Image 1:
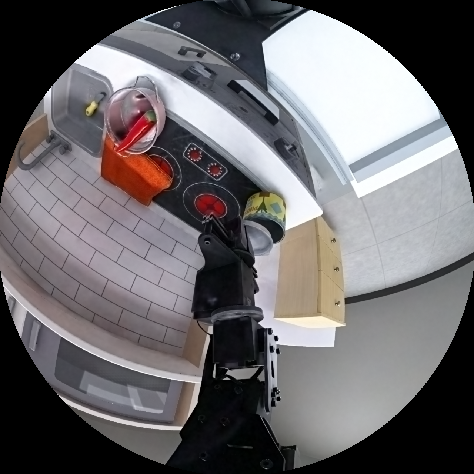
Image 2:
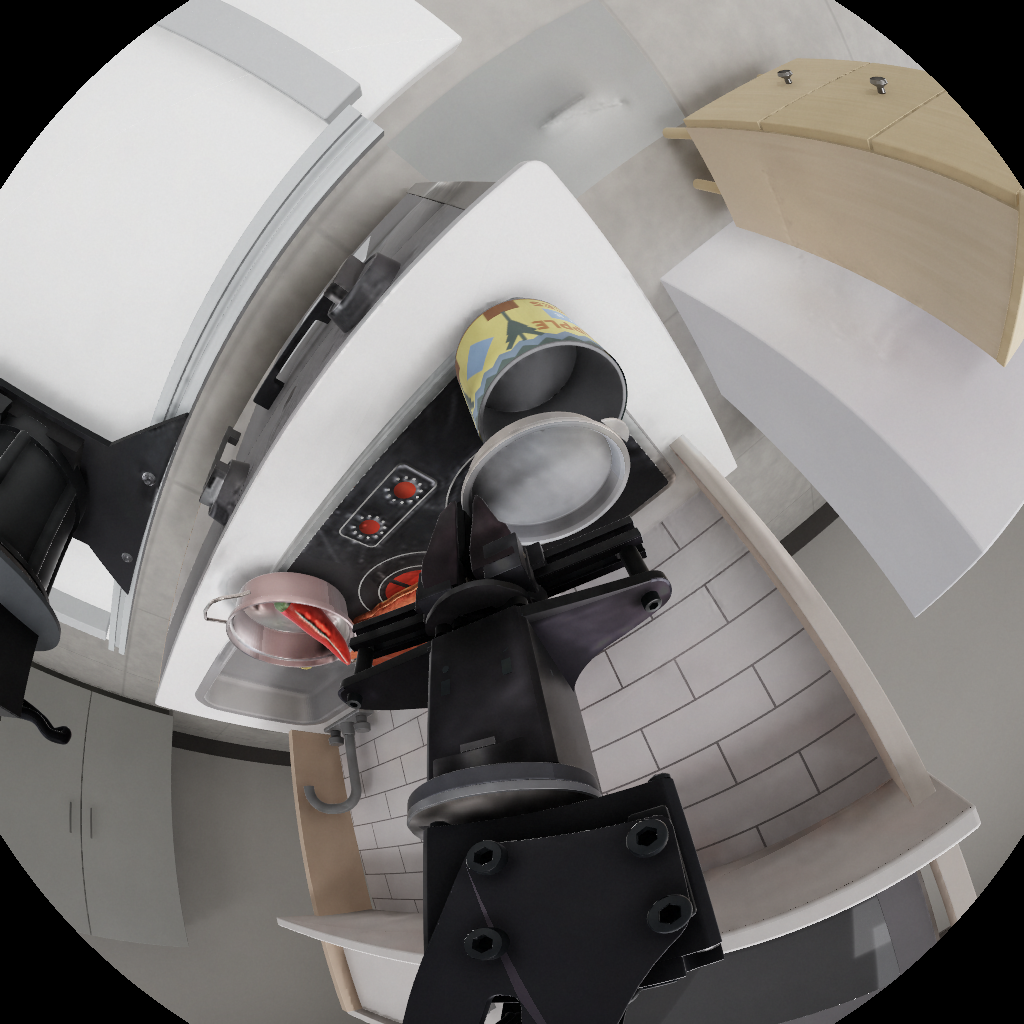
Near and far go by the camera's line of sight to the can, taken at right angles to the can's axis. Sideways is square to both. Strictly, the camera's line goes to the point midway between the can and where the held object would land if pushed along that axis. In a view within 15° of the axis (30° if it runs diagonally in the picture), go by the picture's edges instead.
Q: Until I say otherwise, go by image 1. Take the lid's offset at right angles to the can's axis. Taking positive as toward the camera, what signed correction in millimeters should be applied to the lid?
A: -8.4 mm
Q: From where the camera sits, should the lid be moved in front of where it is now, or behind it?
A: behind
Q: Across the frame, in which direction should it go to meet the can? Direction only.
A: right
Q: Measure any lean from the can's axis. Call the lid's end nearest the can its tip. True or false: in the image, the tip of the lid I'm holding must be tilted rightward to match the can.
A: False
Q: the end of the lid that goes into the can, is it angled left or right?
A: right
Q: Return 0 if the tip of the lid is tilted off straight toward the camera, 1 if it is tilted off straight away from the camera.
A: 1
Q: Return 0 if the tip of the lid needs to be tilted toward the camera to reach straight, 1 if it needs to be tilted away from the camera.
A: 0
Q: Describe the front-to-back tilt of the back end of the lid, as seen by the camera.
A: Leaning toward the camera
